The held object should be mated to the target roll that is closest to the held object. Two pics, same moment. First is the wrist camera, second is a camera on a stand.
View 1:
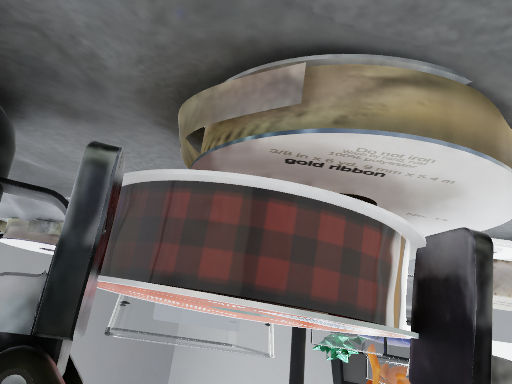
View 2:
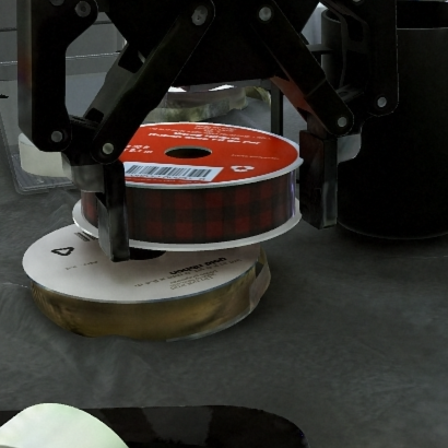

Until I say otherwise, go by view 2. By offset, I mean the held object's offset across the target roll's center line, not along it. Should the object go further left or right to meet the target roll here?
left
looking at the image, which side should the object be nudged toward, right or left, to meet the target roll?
left
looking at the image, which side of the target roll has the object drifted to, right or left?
right
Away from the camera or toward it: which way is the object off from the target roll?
away
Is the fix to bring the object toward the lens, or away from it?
Toward the lens, 10 mm.
